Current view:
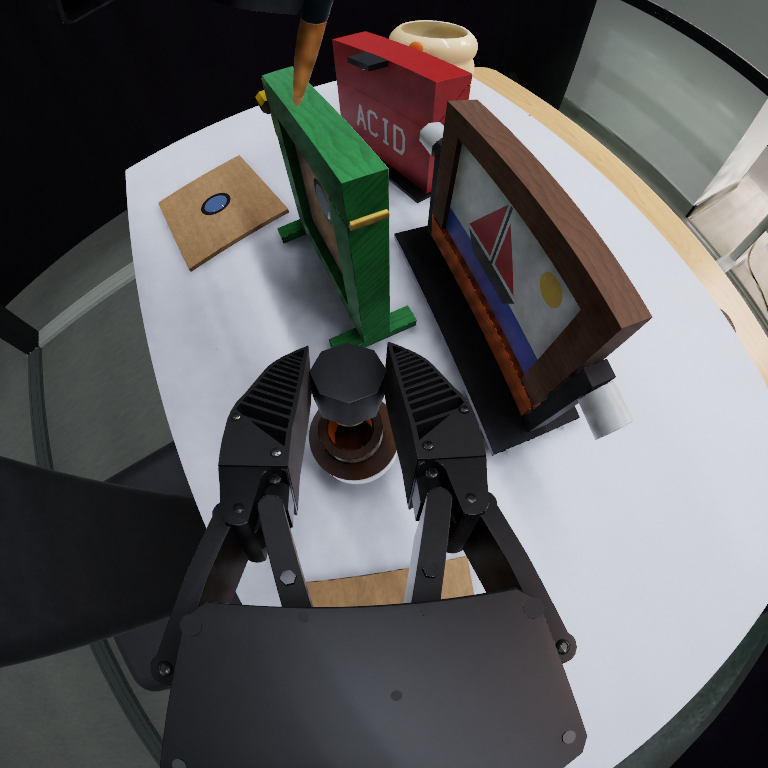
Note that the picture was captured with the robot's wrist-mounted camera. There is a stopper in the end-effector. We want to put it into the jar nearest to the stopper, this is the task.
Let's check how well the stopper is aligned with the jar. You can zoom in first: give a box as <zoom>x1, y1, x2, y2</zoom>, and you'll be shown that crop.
<zoom>280, 330, 410, 460</zoom>
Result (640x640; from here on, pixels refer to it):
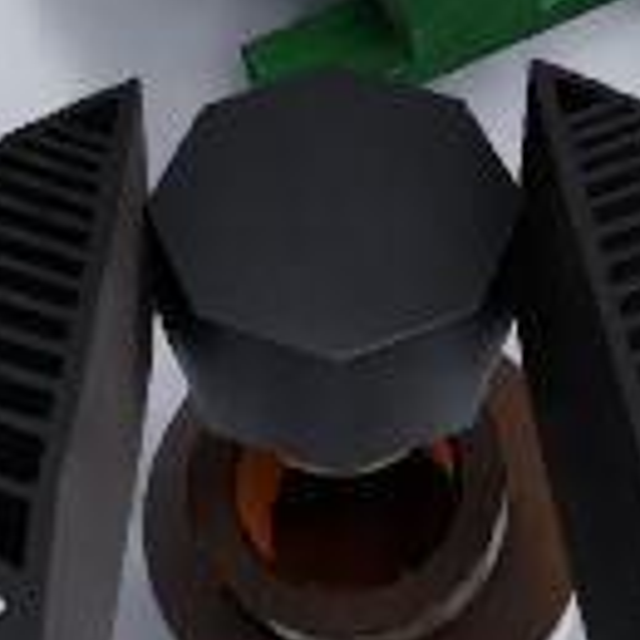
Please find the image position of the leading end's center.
[340, 390]
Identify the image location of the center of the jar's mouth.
[343, 478]
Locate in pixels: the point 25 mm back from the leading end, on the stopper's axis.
[335, 230]
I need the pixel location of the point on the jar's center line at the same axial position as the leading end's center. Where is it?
[322, 431]
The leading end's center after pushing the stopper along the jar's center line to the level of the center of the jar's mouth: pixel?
[360, 441]
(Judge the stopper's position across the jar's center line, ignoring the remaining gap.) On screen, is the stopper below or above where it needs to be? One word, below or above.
above
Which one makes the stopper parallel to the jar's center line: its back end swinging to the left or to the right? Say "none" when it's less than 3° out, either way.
left
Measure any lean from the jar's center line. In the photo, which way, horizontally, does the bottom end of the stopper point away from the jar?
Left
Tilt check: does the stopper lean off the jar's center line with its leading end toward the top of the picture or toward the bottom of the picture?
down
